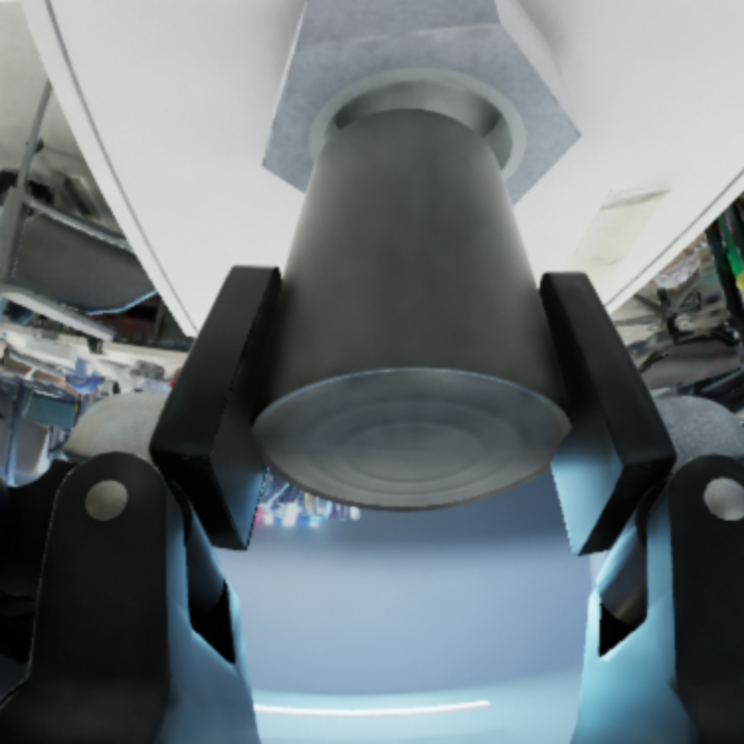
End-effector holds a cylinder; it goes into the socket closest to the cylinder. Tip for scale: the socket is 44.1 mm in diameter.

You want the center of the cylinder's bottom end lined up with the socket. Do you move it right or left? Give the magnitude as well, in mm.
right, 3 mm
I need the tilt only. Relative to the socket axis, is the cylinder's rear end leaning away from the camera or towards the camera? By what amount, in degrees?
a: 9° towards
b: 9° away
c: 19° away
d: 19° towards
d
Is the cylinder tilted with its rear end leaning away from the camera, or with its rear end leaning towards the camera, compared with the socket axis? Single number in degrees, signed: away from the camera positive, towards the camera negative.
-19
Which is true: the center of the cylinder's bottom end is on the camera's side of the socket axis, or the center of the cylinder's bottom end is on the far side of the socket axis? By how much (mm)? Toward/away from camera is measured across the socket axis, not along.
far side, 1 mm
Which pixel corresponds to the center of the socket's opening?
(417, 151)
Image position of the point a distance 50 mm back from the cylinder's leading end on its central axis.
(410, 387)
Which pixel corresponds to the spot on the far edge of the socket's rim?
(418, 206)
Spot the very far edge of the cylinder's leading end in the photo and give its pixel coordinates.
(408, 264)
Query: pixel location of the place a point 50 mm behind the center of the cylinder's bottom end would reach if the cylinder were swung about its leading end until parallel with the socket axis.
(408, 424)
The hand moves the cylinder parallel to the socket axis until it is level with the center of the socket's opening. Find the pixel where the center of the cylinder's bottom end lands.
(405, 154)
